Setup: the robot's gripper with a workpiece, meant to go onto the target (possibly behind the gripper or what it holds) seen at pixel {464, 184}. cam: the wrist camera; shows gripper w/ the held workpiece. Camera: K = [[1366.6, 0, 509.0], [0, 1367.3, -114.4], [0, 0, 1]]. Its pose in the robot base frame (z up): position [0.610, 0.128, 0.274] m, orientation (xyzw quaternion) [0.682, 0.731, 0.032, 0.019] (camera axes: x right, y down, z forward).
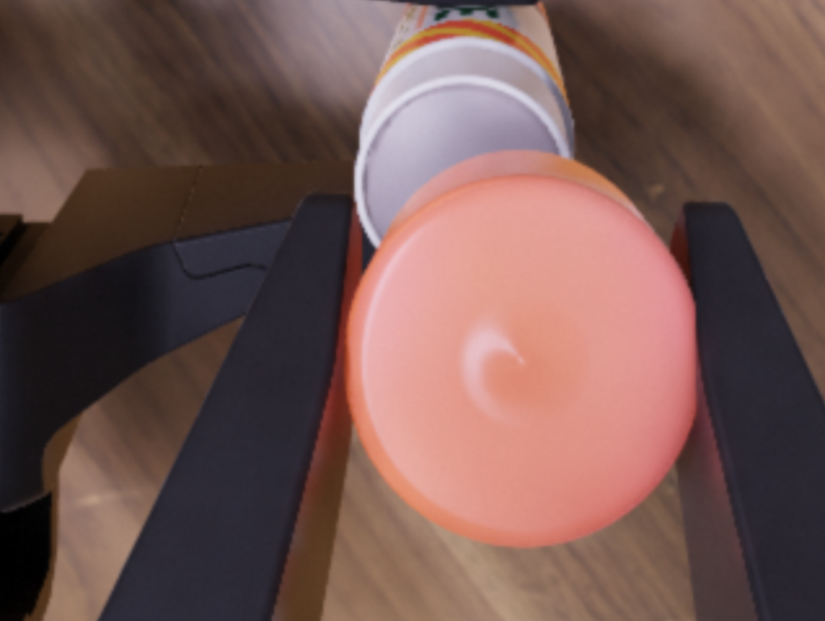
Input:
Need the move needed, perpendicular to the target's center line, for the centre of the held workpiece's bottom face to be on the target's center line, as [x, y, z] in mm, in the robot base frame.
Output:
[-2.4, -5.7, 0.0]
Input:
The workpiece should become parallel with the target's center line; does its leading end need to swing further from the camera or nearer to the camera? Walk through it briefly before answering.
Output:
If it were straight, the workpiece would be seen about 21° from end-on
It's seen about 10° from end-on
Its rear end leans 21 - 10 = 11° nearer to the camera, so its leading end points further from the camera
So: nearer
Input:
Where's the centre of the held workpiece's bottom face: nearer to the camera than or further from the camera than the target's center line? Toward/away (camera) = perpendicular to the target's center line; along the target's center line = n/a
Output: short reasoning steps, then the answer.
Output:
Leading end at (518, 301), target at (464, 184)
Gap along the axis ≈ 27.3 mm
Pushed straight on, it lands at (513, 209)
Its miss has a component of 25.0 px further from the camera
Scale that way ≈ 8.79 px/mm
Offset = 25.0 / 8.79 = 2.8 mm
So: further
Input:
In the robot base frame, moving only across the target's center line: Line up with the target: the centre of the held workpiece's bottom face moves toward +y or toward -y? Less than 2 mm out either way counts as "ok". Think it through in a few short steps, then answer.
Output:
Move to the right ≈ -5.5 mm, along [-0.07, 1.00, 0.00]
Move further from the camera ≈ -2.8 mm, along [1.00, 0.07, 0.00]
y: -5.5 × 1.0 + -2.8 × 0.07 = -5.7 mm
So: -y
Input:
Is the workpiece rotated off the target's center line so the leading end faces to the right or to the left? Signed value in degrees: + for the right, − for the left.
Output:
0
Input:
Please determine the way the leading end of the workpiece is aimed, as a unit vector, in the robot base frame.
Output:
[0.19, 0.02, -0.98]
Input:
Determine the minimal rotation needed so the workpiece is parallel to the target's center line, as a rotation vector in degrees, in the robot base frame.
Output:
[-1, 11, 0]
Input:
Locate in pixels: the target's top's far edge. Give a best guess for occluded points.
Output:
(464, 293)
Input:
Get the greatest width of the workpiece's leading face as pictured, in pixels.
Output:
307
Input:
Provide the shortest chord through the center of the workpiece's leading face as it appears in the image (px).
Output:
296
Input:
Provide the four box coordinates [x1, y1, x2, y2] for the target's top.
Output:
[353, 76, 574, 292]
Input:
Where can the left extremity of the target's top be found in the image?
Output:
(352, 185)
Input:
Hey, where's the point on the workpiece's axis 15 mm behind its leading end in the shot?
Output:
(521, 334)
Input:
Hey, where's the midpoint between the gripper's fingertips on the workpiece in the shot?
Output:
(491, 216)
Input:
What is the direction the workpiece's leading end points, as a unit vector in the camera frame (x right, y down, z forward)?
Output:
[-0.01, 0.12, 0.99]
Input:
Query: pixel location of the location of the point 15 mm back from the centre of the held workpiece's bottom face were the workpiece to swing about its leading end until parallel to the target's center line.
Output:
(523, 370)
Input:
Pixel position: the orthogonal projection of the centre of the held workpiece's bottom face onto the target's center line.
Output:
(459, 271)
